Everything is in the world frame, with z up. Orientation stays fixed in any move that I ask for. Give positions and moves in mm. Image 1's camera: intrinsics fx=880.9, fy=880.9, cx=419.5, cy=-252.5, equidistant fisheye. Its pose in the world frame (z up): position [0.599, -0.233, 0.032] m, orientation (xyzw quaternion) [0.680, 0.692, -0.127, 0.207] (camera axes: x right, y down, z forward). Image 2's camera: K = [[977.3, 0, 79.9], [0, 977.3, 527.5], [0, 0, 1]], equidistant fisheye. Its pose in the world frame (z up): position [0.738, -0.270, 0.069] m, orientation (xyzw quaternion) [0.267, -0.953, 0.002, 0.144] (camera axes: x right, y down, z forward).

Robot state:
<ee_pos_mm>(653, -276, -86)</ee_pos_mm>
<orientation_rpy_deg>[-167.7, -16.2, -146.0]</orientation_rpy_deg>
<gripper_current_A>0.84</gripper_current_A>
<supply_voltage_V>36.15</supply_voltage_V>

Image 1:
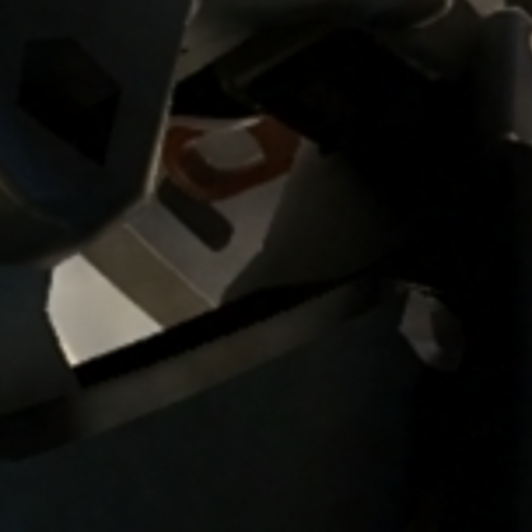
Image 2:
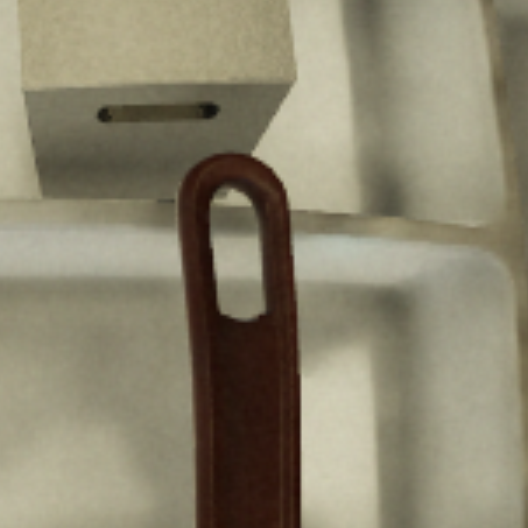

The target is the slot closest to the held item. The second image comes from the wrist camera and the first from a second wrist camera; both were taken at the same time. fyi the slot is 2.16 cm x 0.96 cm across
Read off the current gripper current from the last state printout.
0.84 A

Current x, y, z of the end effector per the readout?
(653, -276, -86)
